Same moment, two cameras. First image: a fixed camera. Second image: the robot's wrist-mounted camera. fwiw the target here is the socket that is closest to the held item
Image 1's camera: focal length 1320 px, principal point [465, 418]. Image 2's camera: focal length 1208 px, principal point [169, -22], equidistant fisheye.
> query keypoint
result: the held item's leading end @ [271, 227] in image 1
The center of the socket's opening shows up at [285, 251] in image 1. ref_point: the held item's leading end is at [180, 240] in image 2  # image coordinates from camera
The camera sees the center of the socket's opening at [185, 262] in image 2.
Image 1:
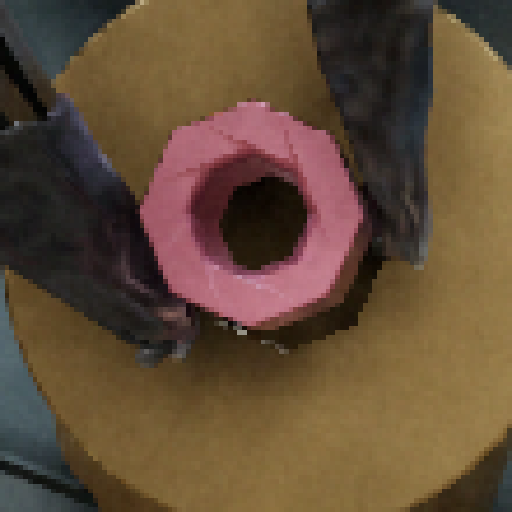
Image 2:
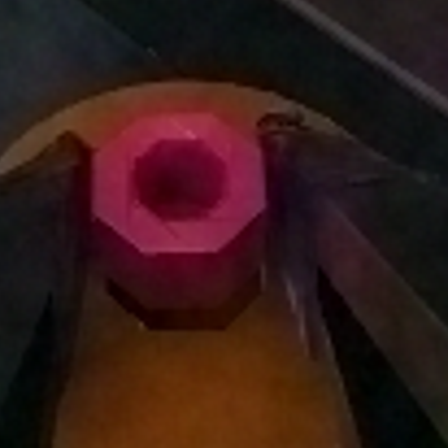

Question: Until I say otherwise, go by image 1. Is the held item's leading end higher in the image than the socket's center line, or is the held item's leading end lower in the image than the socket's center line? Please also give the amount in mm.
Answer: higher, 1.9 mm
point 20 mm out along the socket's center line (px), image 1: [254, 234]
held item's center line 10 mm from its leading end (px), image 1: [256, 217]
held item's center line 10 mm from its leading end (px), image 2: [179, 194]
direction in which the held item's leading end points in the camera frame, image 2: [0.02, 0.71, 0.70]
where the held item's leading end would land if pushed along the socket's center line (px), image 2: [181, 274]
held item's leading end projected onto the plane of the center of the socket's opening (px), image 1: [283, 234]
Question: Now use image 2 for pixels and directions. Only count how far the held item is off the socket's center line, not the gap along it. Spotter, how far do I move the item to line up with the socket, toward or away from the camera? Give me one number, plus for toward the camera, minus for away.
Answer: -1.8 mm
